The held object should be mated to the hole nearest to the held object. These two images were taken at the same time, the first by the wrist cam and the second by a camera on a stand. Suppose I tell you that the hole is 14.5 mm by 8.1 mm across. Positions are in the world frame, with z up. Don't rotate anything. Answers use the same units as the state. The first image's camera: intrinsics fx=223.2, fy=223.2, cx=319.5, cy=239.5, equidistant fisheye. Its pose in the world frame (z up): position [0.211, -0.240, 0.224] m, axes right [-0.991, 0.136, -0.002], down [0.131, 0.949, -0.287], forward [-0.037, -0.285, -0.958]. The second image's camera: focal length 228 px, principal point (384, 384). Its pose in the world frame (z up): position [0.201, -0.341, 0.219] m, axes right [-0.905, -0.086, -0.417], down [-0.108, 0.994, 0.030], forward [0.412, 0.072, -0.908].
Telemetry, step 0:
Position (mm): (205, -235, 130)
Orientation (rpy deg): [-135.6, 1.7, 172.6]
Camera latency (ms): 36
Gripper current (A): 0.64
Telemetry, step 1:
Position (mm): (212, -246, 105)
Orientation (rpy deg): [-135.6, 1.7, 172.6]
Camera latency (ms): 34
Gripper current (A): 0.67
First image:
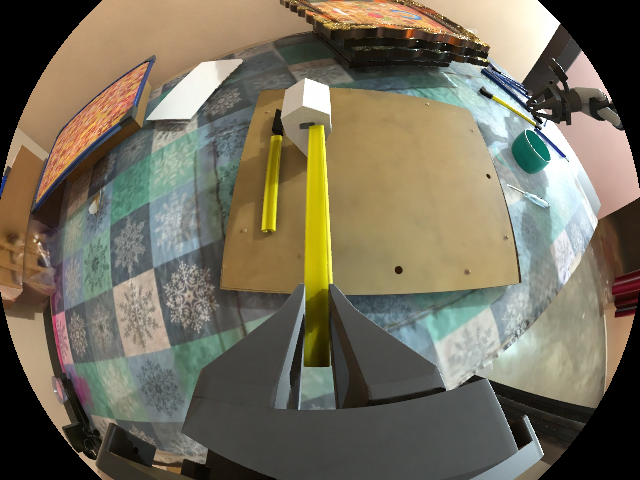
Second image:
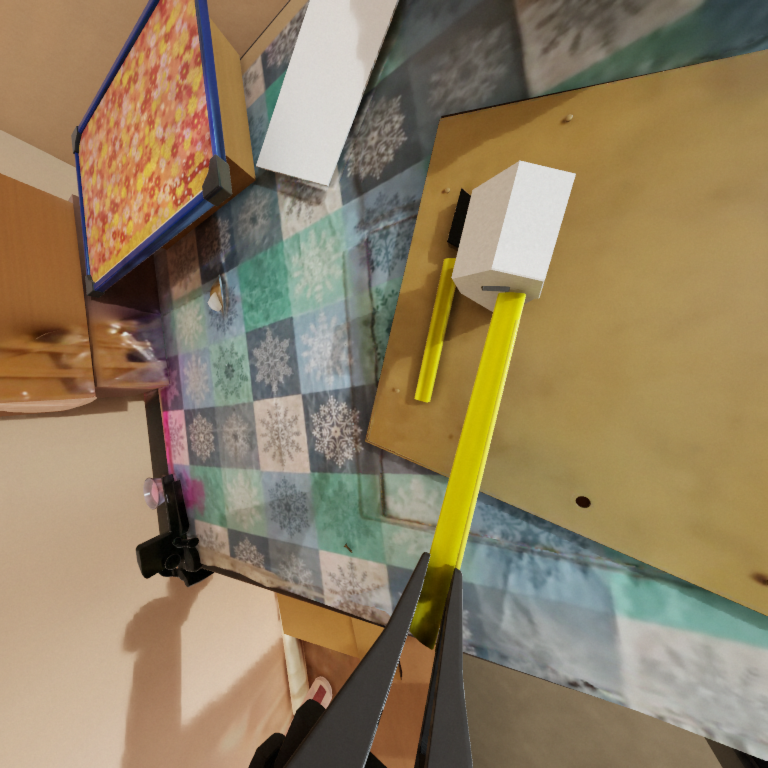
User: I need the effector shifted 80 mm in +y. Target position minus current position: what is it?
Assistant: (0, 80, 0)
